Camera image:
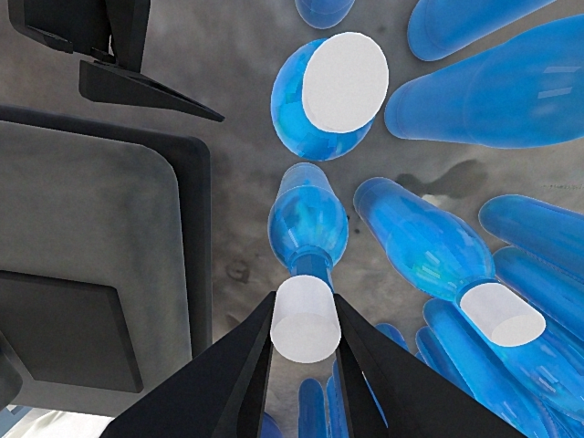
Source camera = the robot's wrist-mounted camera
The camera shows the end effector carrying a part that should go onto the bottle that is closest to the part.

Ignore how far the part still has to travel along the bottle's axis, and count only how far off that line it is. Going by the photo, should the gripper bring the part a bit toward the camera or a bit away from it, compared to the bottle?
A bit away from the camera, 3 mm.

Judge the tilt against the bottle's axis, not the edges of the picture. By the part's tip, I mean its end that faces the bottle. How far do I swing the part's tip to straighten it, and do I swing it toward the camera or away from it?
6°, toward the camera

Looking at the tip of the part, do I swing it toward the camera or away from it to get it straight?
Toward

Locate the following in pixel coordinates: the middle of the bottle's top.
x=312, y=292

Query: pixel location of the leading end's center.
x=304, y=299

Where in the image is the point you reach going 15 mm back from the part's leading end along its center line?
x=304, y=321

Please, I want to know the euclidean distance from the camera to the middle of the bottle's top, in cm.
12.3 cm

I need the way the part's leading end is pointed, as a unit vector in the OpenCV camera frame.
[0.04, -0.32, 0.95]

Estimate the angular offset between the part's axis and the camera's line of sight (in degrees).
40

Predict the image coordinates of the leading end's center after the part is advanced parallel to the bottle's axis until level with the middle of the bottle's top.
x=303, y=288

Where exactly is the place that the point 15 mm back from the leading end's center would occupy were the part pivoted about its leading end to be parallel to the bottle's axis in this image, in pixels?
x=304, y=324
